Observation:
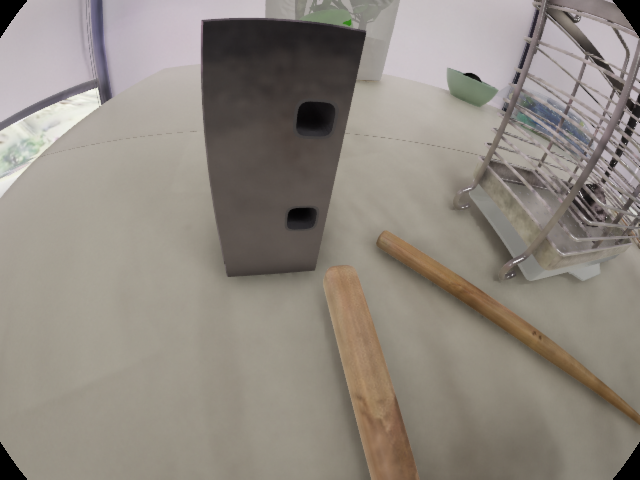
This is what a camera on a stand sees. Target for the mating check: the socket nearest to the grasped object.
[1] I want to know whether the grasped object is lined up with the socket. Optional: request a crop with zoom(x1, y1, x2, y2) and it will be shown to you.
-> zoom(160, 90, 460, 390)
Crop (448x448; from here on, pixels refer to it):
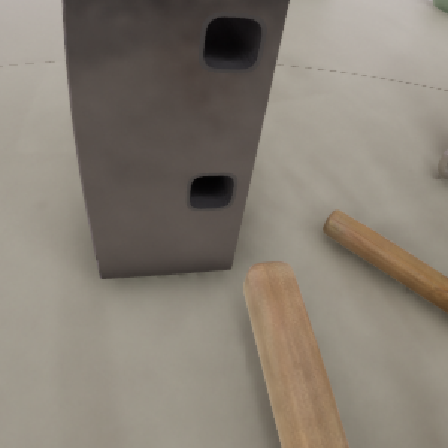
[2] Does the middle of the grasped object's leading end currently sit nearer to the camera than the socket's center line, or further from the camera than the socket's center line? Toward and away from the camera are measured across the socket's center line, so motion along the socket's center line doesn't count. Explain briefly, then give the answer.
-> Leading end at (265,271), socket at (211,192)
Gap along the axis ≈ 26.3 mm
Pushed straight in, it lands at (231,165)
Its miss has a component of 20.9 px nearer to the camera
Scale that way ≈ 3.59 px/mm
Offset = 20.9 / 3.59 = 5.8 mm
=> Nearer
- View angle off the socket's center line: 44 deg
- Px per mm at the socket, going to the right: 4.7
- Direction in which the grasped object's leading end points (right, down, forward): [-0.20, -0.76, 0.62]
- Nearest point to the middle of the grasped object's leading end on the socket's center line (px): (237,298)
